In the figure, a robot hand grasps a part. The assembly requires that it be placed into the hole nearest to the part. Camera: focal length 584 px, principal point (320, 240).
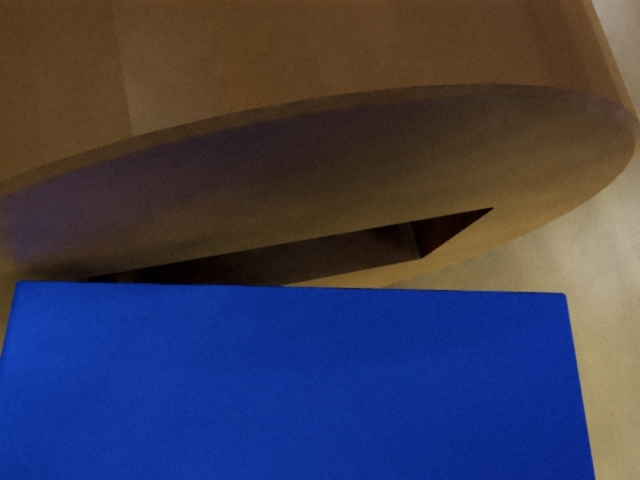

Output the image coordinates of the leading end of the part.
(295, 320)

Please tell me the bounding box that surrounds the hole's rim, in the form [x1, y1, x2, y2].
[50, 206, 496, 321]

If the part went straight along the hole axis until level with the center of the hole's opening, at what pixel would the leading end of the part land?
(279, 248)

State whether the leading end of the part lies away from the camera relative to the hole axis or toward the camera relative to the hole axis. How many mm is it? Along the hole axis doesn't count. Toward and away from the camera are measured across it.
Toward, 13.7 mm

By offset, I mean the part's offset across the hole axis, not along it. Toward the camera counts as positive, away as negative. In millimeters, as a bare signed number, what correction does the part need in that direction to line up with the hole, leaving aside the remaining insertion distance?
-13.7

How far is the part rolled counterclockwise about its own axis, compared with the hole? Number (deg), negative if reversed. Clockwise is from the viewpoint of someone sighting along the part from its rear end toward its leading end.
6.9

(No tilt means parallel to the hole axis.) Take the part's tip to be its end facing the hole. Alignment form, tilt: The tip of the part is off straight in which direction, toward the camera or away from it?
The tip is off straight by 8.1° away from the camera.

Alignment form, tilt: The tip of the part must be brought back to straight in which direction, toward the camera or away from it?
The tip must be brought back 8.1° toward the camera.

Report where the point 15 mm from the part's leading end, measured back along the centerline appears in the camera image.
(292, 434)

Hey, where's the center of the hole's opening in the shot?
(280, 268)

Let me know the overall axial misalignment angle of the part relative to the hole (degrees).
15.6°
